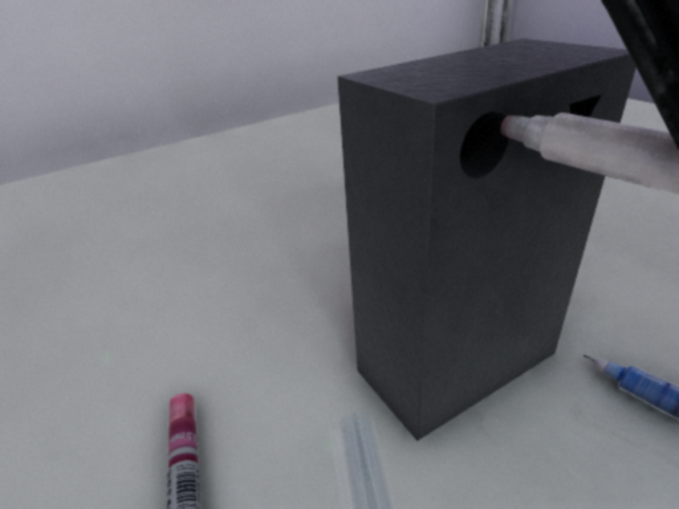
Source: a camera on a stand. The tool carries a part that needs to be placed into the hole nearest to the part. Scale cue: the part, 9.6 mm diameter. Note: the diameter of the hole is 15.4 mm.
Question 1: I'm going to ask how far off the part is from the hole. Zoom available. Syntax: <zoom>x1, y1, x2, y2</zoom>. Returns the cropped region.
<zoom>390, 10, 660, 280</zoom>
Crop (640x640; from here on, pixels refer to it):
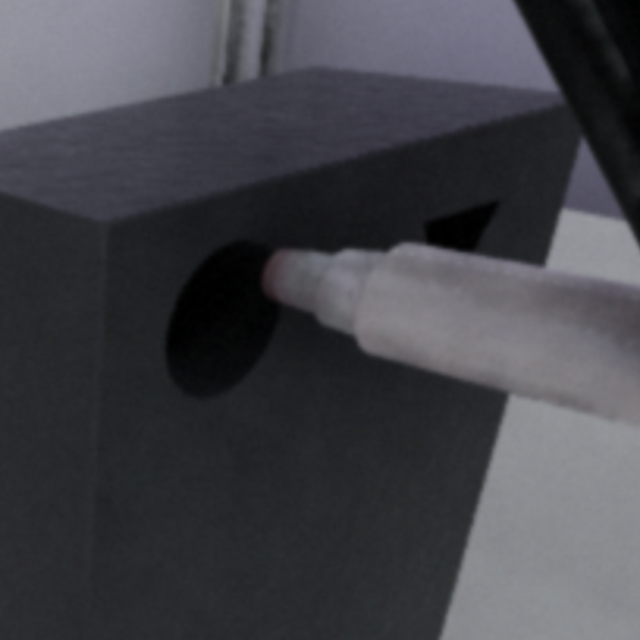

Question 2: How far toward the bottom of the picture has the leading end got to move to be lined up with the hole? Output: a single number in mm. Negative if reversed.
5.6

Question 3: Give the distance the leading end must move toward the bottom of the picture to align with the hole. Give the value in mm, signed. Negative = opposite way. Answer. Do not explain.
5.6

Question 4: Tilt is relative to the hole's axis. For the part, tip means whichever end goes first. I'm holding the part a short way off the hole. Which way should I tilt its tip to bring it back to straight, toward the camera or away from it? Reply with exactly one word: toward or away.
away

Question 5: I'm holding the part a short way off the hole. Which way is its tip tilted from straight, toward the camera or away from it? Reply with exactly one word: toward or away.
toward

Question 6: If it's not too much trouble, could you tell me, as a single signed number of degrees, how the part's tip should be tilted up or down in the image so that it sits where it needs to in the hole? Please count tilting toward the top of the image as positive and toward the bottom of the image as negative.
+2.7°

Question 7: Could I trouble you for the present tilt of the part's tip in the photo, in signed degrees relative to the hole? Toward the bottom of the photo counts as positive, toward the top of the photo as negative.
+2.7°

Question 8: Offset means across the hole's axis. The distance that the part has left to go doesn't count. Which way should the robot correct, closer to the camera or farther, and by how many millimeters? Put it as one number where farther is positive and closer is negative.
-2.0 mm

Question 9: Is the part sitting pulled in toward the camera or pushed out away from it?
Pushed out away from the camera, 2.0 mm.

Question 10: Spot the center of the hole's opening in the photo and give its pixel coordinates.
(225, 322)

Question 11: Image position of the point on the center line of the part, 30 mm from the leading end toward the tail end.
(599, 348)

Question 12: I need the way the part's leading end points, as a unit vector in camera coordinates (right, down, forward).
[-0.56, -0.40, 0.72]

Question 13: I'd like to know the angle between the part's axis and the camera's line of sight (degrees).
54.9 degrees

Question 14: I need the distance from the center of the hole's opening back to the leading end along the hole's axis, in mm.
1.0 mm

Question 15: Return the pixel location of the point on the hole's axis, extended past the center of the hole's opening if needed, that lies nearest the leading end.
(233, 324)

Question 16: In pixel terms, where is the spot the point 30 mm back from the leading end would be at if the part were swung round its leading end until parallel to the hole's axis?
(584, 364)

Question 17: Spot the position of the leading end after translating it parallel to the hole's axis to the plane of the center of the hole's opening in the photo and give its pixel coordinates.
(261, 269)
